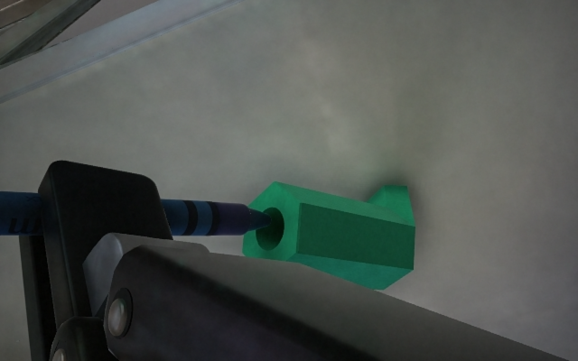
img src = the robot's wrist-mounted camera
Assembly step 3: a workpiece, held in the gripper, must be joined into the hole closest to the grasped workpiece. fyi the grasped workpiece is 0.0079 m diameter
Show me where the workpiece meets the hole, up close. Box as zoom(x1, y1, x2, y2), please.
zoom(150, 160, 300, 310)
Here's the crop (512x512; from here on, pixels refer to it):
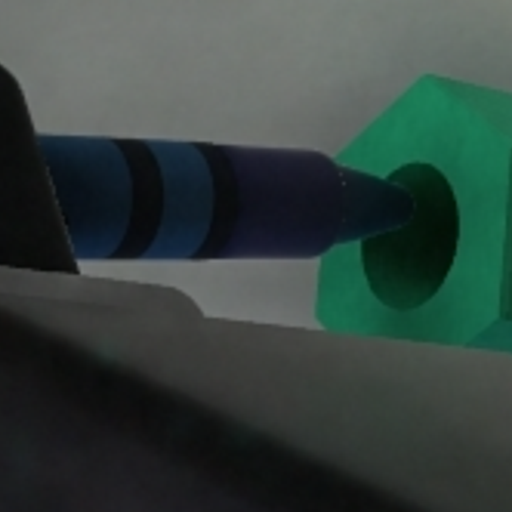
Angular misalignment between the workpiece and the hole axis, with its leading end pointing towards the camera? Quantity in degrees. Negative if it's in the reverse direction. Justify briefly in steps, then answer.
Leading end at (408, 206)
20 mm back along its center line: (183, 200)
If it were straight, that would be at (180, 165)
The difference has a component of 7.7 px closer to the camera
At about 8.36 px/mm, that's 7.7 / 8.36 = 0.9 mm
Its back end leans asin(0.9 / 20) = 3° that way, so its leading end points farther from the camera
Final answer: -3
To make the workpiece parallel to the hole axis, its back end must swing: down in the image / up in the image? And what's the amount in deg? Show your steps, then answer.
Leading end at (408, 206)
20 mm back along its center line: (183, 200)
If it were straight, that would be at (180, 165)
The difference has a component of 34.2 px down in the image
At about 15.04 px/mm, that's 34.2 / 15.04 = 2.3 mm
Its back end leans asin(2.3 / 20) = 7° that way, so its leading end points up in the image
Final answer: 7 deg up
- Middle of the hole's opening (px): (409, 236)
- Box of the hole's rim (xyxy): [361, 161, 458, 310]
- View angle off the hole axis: 50 deg
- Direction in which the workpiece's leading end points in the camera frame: [0.73, 0.06, 0.69]
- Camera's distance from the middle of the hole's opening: 16.2 cm
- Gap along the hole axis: 0.7 mm
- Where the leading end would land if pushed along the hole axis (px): (415, 207)
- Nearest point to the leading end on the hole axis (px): (402, 234)
